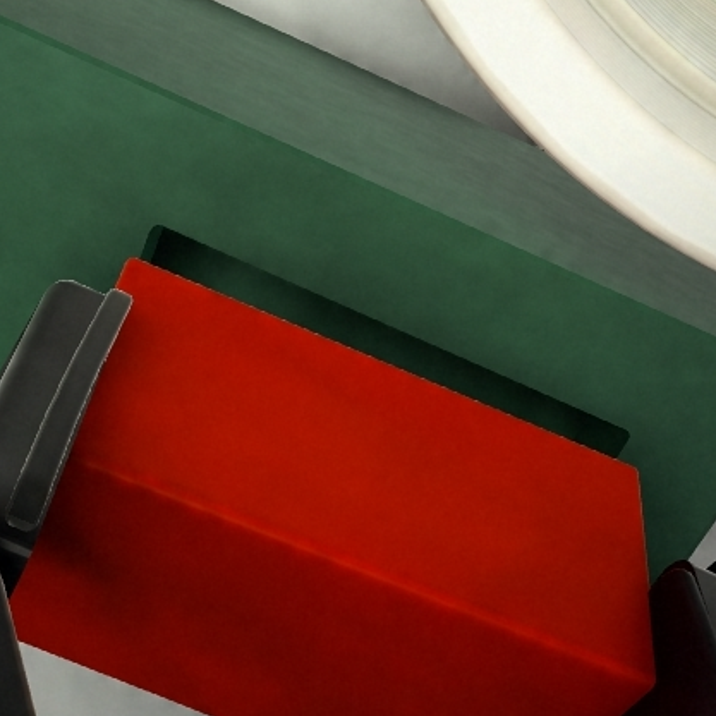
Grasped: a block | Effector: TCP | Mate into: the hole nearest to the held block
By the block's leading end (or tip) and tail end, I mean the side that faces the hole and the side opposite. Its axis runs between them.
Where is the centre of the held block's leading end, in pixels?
(337, 450)
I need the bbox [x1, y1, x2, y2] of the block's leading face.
[81, 251, 631, 611]
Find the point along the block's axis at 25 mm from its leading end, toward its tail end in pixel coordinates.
(305, 628)
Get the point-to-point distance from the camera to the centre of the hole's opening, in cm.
16.5 cm
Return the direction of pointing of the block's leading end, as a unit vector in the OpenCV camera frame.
[0.14, -0.62, 0.77]
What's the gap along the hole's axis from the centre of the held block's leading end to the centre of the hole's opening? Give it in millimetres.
15.5 mm
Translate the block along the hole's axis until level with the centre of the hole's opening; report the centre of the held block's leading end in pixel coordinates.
(350, 383)
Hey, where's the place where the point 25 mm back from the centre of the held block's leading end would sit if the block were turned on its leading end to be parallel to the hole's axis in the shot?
(311, 588)
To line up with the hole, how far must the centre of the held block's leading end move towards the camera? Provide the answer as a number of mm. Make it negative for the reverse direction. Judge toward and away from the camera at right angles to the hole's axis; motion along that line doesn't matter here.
-7.6
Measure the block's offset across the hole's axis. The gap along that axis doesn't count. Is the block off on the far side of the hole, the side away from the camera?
No
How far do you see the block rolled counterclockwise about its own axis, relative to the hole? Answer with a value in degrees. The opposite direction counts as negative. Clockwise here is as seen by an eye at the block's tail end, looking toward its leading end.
-1
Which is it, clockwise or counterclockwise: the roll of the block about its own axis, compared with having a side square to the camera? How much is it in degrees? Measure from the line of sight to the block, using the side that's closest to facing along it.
clockwise, 16°
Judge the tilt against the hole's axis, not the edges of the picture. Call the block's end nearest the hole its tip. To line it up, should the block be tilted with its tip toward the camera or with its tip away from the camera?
Tilt it 12° with its tip away from the camera.
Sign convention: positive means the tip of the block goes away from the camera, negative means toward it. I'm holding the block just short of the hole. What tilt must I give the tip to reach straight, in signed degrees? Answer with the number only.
12
